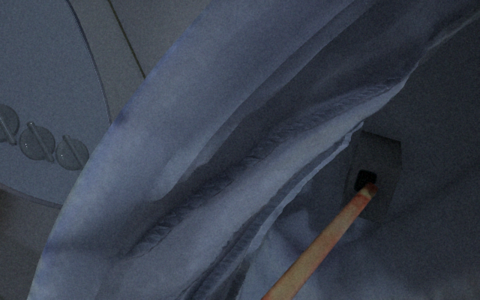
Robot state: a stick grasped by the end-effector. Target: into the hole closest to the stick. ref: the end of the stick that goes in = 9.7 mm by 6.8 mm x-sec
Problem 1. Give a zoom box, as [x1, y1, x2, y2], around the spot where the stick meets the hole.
[330, 150, 430, 250]
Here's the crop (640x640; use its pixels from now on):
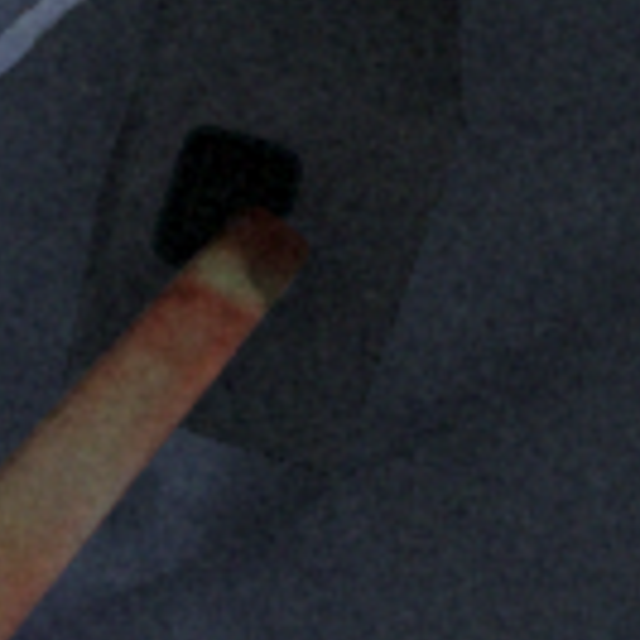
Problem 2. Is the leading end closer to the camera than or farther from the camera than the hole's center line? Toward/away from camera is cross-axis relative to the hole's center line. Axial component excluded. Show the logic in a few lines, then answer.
Leading end at [266, 242], hole at [226, 206]
Gap along the axis ≈ 3.4 mm
Pushed straight in, it lands at [268, 226]
Its miss has a component of 15.3 px farther from the camera
Scale that way ≈ 11.11 px/mm
Offset = 15.3 / 11.11 = 1.4 mm
Answer: Farther
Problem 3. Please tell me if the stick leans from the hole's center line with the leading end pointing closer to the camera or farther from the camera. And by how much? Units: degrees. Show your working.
Leading end at [266, 242]
50 mm back along its center line: [94, 447]
If it were straight, that would be at [244, 532]
The difference has a component of 57.1 px closer to the camera
At about 12.97 px/mm, that's 57.1 / 12.97 = 4.4 mm
Its back end leans asin(4.4 / 50) = 5° that way, so its leading end points farther from the camera
Answer: 5 degrees farther
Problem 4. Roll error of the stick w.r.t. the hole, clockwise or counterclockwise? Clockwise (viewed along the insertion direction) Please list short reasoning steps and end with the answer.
Across its leading end, its midline runs from [232, 217] to [301, 267]
Matched to the hole, that would run from [227, 227] to [306, 258]
So it's rolled about 16° clockwise
Answer: Clockwise
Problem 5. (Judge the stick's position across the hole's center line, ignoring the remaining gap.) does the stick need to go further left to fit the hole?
yes
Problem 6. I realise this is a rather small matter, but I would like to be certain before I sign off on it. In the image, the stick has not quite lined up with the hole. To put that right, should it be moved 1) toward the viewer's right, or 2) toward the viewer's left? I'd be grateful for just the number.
2
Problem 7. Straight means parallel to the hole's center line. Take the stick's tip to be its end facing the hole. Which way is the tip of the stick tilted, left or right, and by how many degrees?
Right, 12 degrees
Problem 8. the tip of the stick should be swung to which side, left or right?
left
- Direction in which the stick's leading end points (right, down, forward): [0.45, -0.22, 0.86]
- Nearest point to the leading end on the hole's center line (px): [224, 222]
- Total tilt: 13 degrees
